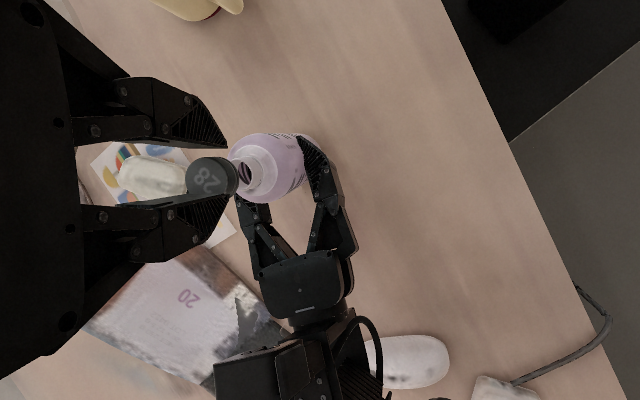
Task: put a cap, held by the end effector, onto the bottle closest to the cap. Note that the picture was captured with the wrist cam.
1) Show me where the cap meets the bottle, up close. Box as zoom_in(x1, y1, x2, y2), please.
zoom_in(160, 120, 260, 220)
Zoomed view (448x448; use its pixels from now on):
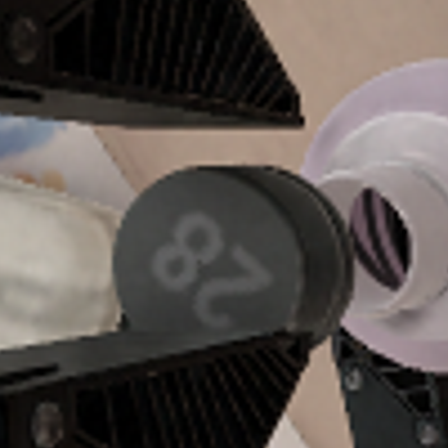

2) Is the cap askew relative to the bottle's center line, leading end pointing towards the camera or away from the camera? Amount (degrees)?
away, 7 degrees

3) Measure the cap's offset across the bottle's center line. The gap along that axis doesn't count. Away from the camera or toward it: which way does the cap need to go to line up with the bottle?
toward

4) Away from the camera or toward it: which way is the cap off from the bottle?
away
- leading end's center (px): (262, 265)
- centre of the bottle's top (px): (352, 247)
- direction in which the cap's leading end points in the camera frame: [0.12, -0.12, 0.99]
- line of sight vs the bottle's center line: 29 degrees
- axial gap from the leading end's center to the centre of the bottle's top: 20.5 mm
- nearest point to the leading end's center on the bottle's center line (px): (288, 265)
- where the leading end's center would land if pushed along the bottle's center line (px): (327, 247)
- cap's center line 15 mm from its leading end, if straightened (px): (205, 280)
